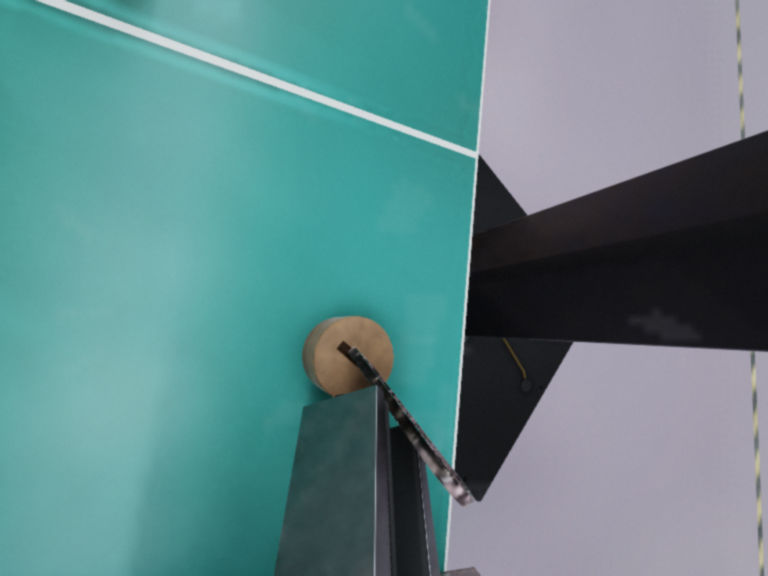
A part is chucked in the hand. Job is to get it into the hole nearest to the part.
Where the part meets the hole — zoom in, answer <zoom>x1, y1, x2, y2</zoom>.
<zoom>170, 200, 480, 510</zoom>
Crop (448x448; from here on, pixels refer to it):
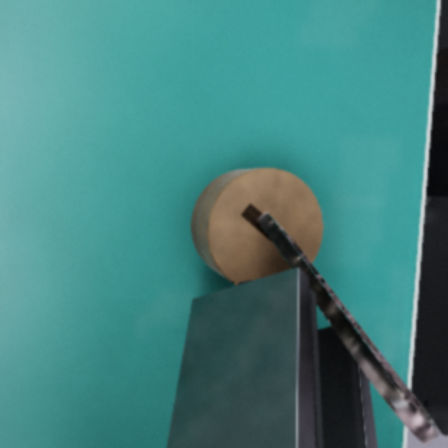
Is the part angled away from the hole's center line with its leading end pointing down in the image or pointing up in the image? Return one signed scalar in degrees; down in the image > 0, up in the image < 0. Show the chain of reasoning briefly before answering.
Leading end at [277, 231]
50 mm back along its center line: [406, 406]
If it were straight, that would be at [390, 261]
The difference has a component of 145.5 px down in the image
At about 6.6 px/mm, that's 145.5 / 6.6 = 22.0 mm
Its tail end leans asin(22.0 / 50) = 26° that way, so its leading end points up in the image
=> -26
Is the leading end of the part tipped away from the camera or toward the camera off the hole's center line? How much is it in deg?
18° toward
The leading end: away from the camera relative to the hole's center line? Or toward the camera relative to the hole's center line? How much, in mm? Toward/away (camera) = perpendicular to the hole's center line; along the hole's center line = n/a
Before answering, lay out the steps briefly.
Leading end at [277, 231], hole at [268, 229]
Gap along the axis ≈ 7.6 mm
Pushed straight in, it lands at [266, 228]
Its miss has a component of 2.0 px toward the camera
Scale that way ≈ 3.74 px/mm
Offset = 2.0 / 3.74 = 0.5 mm
=> 0.5 mm toward
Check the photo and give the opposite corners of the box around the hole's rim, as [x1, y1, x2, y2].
[240, 202, 295, 255]
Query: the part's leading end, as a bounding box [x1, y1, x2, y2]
[256, 210, 295, 250]
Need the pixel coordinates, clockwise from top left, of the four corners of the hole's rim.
[250, 202], [295, 243], [286, 255], [240, 214]
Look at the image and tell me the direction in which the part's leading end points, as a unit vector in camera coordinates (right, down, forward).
[-0.48, -0.43, 0.77]
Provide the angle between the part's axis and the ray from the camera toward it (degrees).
46
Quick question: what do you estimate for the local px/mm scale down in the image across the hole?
4.1
